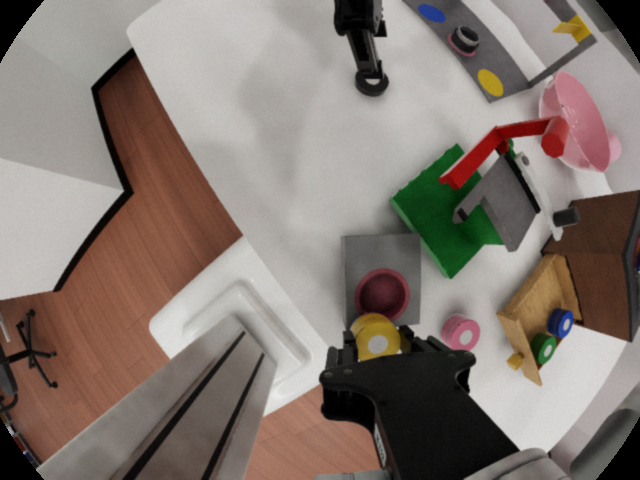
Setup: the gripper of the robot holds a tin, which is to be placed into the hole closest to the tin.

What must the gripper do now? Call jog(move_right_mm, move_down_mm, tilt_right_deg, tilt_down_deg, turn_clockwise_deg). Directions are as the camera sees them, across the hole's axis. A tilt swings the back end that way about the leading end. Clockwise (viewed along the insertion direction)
jog(10.3, -31.1, 0, 0, 0)
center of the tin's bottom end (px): [370, 332]
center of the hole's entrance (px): [382, 297]
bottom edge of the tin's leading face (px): [369, 352]
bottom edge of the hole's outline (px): [381, 319]
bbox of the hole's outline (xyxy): [359, 273, 405, 319]
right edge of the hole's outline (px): [405, 295]
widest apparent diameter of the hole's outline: 48 px
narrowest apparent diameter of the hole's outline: 44 px

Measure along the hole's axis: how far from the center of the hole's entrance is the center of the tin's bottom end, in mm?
Unclear from this far: about 0 to 21 mm. A closer look would help.
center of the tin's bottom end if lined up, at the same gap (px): [384, 297]
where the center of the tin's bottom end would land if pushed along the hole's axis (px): [369, 331]
